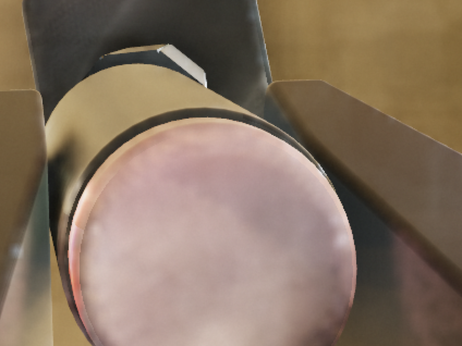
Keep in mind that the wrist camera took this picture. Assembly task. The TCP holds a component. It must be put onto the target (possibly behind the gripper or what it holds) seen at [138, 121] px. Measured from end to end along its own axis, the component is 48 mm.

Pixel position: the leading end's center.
(138, 164)

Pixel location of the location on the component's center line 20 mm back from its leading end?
(162, 197)

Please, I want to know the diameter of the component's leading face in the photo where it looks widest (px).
203 px

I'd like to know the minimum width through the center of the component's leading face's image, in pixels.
199 px

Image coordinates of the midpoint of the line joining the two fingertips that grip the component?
(133, 152)

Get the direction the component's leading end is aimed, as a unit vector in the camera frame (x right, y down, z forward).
[0.02, 0.06, 1.00]

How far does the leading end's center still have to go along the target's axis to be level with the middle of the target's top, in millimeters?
Can't tell exactly from nearly end-on: probably 0 to 9 mm. A look from the side would settle it.

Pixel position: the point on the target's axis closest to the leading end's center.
(136, 123)

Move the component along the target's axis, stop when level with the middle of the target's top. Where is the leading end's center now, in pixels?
(139, 161)

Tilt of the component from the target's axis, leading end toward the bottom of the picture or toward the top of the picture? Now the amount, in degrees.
Up, 1°

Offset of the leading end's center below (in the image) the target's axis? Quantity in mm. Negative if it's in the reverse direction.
3.5

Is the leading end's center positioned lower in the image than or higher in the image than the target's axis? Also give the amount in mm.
Lower, 3.5 mm

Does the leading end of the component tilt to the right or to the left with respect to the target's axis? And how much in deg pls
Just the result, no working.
Left, 8°

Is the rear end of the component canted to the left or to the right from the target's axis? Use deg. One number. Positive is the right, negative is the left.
8
